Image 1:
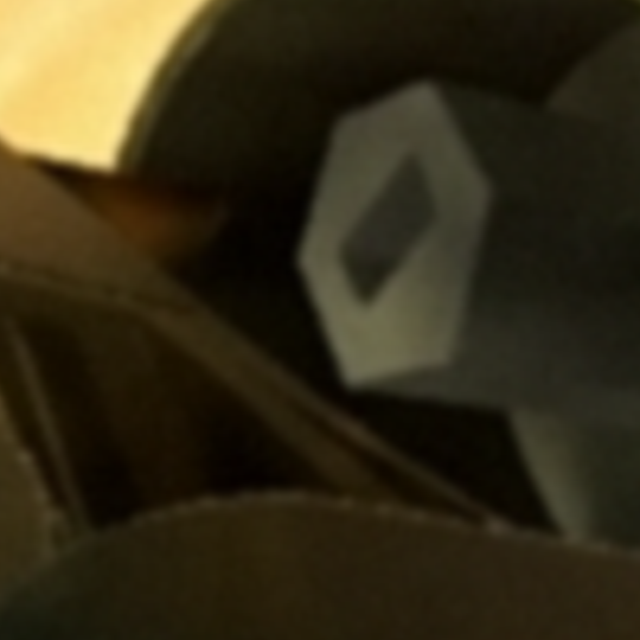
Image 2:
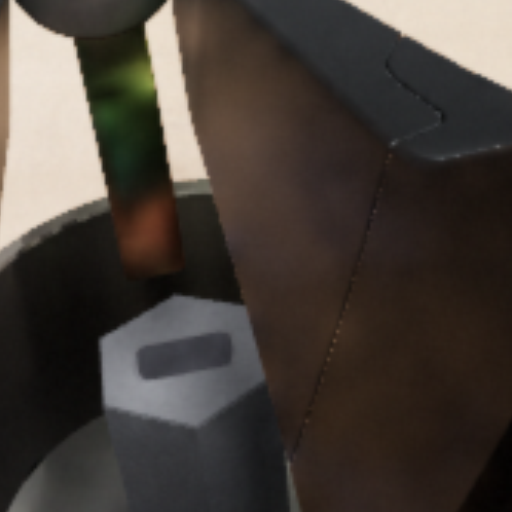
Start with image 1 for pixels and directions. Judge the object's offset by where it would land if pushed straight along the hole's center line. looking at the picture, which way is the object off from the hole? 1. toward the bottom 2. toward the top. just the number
1
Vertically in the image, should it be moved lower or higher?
Higher
